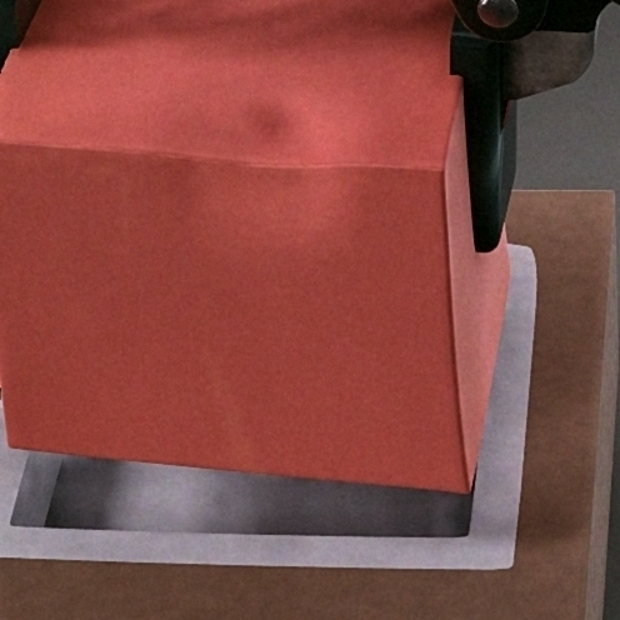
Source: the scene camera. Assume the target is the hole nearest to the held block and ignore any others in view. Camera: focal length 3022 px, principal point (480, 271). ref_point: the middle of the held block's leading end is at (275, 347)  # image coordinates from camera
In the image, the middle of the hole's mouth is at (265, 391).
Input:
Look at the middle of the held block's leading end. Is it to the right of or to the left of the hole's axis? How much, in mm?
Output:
Right, 2.3 mm
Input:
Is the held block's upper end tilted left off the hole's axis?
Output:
No
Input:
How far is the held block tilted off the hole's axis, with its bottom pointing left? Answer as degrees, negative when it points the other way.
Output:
4
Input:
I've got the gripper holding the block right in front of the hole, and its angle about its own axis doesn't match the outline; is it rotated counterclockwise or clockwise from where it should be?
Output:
It's rotated 3° clockwise from where it should be.
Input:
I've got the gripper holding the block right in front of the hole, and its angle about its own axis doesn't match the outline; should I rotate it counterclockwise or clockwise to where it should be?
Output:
Rotate it 3° counterclockwise.
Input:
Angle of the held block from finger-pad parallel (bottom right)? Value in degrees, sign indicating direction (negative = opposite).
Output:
-1
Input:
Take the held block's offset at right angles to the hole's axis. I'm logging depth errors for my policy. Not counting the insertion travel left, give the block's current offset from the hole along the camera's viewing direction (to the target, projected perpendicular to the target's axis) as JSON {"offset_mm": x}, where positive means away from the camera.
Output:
{"offset_mm": -4.2}
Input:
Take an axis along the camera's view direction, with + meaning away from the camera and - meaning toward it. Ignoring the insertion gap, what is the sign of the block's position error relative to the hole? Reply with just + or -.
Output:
-
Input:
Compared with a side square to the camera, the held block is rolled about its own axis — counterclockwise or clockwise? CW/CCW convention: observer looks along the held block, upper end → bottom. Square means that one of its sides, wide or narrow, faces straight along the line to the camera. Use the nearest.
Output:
Clockwise
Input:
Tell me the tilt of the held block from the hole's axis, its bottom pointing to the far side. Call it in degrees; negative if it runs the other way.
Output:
-3
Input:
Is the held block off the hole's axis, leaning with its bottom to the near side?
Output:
Yes
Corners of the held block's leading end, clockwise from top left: (101, 213), (519, 247), (470, 499), (4, 457)
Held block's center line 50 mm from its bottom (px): (265, 55)
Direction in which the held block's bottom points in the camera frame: [-0.01, 0.81, 0.58]
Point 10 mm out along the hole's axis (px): (258, 339)
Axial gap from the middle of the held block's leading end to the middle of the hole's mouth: 11.7 mm
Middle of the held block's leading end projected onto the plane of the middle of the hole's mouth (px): (282, 407)
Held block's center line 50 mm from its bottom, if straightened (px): (242, 66)
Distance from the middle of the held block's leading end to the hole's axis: 4.8 mm
